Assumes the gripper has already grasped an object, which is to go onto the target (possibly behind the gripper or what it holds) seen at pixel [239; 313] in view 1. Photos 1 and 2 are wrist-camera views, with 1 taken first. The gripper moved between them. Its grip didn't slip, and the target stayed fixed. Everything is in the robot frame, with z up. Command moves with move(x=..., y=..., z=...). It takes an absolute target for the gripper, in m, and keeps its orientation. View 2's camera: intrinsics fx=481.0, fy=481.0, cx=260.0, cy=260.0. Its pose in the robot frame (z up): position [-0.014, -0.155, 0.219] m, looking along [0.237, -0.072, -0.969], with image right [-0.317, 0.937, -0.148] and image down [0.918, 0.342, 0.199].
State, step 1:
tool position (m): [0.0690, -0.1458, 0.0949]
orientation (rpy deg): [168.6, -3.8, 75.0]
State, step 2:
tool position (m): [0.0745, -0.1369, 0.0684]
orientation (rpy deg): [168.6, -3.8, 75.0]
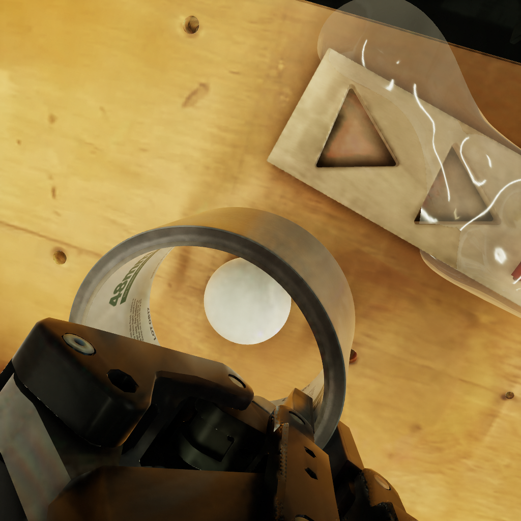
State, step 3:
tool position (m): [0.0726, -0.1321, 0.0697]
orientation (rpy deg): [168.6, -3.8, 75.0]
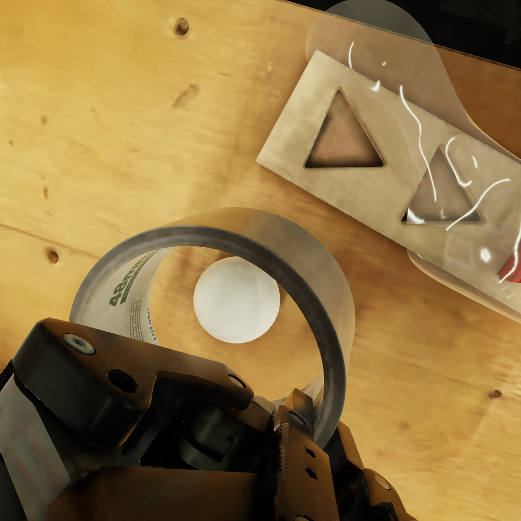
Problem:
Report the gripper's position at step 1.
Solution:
[0.0690, -0.1458, 0.0949]
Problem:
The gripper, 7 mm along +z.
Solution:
move(x=0.0726, y=-0.1321, z=0.0767)
